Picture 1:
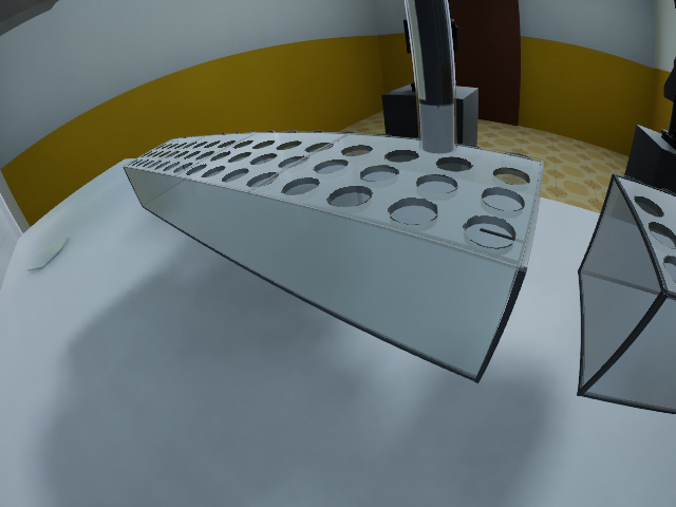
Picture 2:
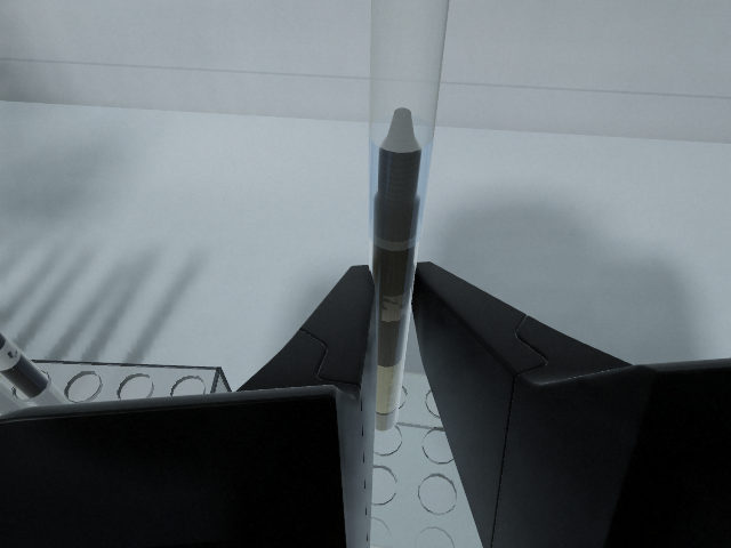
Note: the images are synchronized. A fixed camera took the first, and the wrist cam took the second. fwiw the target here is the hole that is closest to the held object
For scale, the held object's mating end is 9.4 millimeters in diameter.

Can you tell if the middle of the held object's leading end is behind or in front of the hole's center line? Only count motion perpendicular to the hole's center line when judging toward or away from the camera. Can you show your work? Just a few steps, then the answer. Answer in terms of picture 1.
Picture 1: leading end at (438, 148), hole at (437, 183)
Picture 2: leading end at (382, 418), hole at (384, 436)
Let g be the gap along the axis, d the offset away from picture 1's camera, and s the offset to the right in picture 1
s ≈ 0.2 mm
In picture 1 it looks 9.2 mm out along the axis: 0.89 g + 0.45 d = 9.2
In picture 2 it looks 5.6 mm out along the axis: 0.36 g - 0.9 d - 0.24 s = 5.6
Solving: g = 11.2 mm, d = -1.8 mm
=> In front

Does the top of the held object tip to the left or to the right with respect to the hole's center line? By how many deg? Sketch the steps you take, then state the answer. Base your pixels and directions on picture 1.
Leading end at (438, 148)
30 mm back along its center line: (429, 27)
If it were straight, that would be at (431, 27)
The difference has a component of 2.2 px to the left
At about 4.49 px/mm, that's 2.2 / 4.49 = 0.5 mm
Its top leans asin(0.5 / 30) = 1° that way, so its leading end points to the right
=> Left, 1°
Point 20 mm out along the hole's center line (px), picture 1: (436, 112)
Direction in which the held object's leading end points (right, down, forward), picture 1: [0.17, 0.76, 0.63]
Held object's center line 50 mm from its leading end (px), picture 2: (388, 333)
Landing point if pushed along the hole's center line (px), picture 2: (382, 431)
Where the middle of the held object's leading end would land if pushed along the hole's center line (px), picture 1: (437, 186)

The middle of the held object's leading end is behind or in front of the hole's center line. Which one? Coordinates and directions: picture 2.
Behind
